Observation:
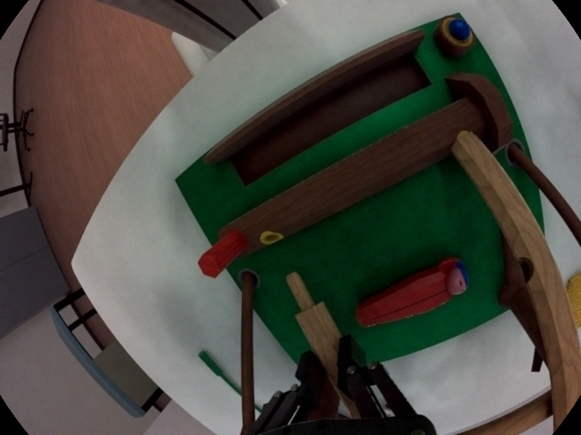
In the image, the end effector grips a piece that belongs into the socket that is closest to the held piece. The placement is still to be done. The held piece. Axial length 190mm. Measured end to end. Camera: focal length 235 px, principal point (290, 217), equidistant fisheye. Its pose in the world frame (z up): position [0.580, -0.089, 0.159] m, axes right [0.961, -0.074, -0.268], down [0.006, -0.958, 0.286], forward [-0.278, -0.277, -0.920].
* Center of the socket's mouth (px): (271, 238)
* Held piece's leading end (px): (290, 274)
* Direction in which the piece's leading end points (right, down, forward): [-0.45, -0.83, 0.33]
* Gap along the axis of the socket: 24.1 mm
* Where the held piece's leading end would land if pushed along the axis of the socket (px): (284, 237)
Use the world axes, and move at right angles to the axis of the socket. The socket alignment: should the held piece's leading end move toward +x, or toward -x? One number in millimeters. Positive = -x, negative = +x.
+6.7
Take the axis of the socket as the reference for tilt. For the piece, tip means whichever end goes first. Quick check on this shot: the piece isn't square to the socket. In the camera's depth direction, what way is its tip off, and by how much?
Toward the camera, 10.9°
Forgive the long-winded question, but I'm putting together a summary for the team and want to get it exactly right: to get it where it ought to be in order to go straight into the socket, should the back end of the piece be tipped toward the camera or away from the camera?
Toward
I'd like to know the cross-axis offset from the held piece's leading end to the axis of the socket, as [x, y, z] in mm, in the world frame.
[-6.7, 0.5, 3.7]
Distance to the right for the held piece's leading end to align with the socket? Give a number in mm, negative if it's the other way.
-7.6
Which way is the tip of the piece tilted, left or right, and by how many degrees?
Left, 16.1 degrees
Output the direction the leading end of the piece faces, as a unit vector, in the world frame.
[-0.53, 0.74, -0.43]
